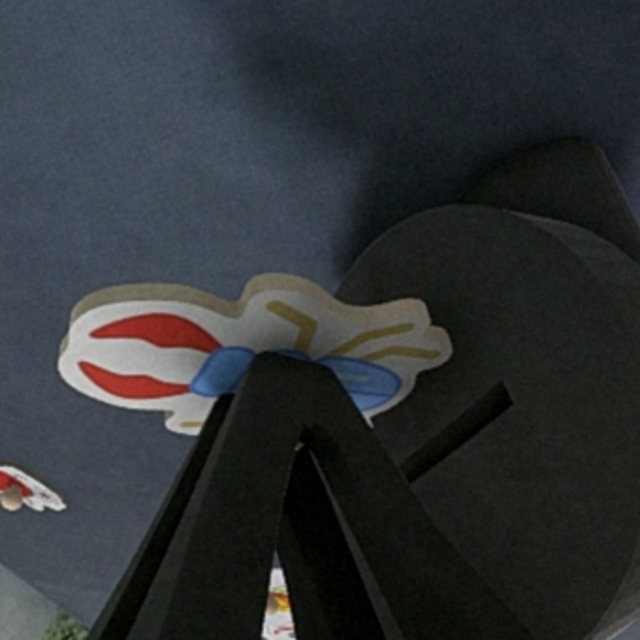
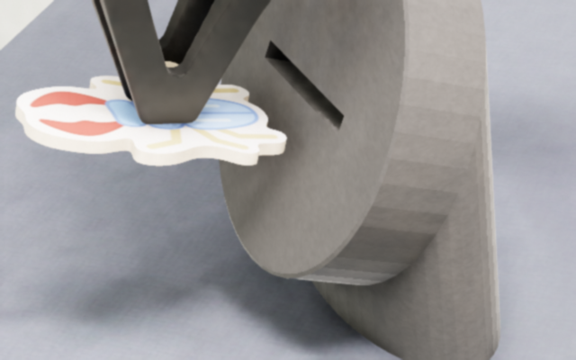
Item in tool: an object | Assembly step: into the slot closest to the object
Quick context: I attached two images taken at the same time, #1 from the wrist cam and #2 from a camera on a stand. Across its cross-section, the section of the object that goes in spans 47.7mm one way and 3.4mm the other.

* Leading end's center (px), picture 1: x=403, y=390
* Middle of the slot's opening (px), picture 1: x=426, y=457
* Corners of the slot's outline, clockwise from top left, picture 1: x=358, y=494, x=501, y=379, x=513, y=404, x=365, y=515
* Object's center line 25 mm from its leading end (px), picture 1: x=293, y=375
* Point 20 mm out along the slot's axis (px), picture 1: x=346, y=467
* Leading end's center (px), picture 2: x=265, y=118
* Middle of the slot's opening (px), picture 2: x=302, y=85
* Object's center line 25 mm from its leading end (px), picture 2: x=176, y=119
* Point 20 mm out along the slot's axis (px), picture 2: x=234, y=74
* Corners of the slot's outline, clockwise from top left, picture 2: x=270, y=40, x=344, y=115, x=337, y=134, x=264, y=57
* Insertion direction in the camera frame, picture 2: [0.88, 0.11, 0.47]
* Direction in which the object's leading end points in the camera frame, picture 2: [0.91, -0.02, 0.41]
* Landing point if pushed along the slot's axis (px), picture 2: x=280, y=120
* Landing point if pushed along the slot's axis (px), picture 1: x=420, y=389

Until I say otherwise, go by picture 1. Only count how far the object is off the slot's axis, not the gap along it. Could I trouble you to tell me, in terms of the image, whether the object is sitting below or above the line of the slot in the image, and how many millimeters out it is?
Above, 13.8 mm

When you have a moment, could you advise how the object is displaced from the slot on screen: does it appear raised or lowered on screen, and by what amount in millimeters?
Raised, 13.8 mm

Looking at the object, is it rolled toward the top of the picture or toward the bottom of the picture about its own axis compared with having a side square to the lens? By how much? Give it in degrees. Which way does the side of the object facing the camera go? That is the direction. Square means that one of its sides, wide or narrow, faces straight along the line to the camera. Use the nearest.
35° up

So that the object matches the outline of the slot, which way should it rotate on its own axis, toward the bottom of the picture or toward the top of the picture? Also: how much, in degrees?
1° up

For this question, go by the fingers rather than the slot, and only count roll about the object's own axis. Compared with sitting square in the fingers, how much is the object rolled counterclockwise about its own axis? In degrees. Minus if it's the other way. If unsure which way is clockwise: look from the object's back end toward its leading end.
0

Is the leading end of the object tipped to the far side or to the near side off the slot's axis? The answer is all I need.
Near side

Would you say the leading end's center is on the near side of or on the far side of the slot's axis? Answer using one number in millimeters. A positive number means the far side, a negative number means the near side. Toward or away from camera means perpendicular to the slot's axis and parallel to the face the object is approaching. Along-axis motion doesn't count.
0.8

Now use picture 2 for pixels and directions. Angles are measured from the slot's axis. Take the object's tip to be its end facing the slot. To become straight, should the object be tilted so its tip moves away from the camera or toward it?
It should be tilted so its tip moves away from the camera.

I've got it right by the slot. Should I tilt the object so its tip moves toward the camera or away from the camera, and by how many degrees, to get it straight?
Tip away from the camera, 3°
